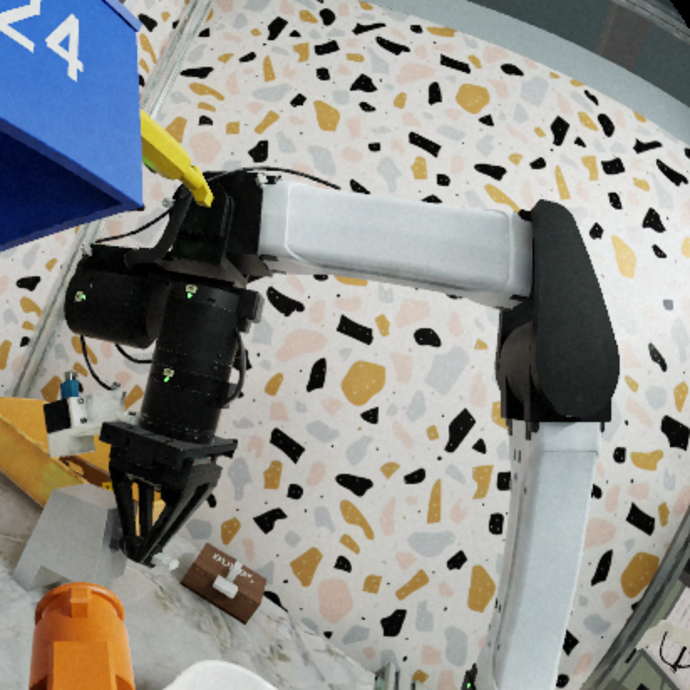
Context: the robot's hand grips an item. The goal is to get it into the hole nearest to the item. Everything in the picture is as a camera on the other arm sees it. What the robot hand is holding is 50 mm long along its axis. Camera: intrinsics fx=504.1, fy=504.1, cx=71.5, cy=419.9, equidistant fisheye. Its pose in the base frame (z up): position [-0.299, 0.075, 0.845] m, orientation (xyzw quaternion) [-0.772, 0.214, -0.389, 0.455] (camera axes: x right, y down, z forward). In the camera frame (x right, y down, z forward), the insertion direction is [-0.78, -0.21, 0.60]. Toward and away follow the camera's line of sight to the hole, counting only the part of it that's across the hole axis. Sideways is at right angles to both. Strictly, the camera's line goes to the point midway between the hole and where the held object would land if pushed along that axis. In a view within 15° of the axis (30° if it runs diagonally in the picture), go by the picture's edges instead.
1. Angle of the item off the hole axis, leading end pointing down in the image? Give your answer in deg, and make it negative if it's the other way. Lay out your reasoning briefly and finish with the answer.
Leading end at [121, 541]
50 mm back along its center line: [175, 566]
If it were straight, that would be at [176, 563]
The difference has a component of 3.0 px down in the image
At about 1.35 px/mm, that's 3.0 / 1.35 = 2.2 mm
Its tail end leans asin(2.2 / 50) = 3° that way, so its leading end points up in the image
Answer: -3

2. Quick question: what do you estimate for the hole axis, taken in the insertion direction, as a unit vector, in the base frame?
[0.00, 0.95, -0.30]

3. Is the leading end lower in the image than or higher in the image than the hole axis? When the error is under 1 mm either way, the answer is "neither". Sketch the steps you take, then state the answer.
Leading end at [121, 541], hole at [117, 540]
Gap along the axis ≈ 1.3 mm
Pushed straight in, it lands at [119, 541]
Its miss has a component of 0.0 px down in the image
Scale that way ≈ 1.27 px/mm
Offset = 0.0 / 1.27 = 0.0 mm
Answer: neither

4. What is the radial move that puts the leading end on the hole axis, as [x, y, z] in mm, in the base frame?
[-4.0, 0.5, 1.5]

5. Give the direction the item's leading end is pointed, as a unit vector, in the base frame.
[0.01, 0.97, -0.26]

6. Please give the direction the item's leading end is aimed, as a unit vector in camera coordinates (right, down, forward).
[-0.76, -0.25, 0.59]
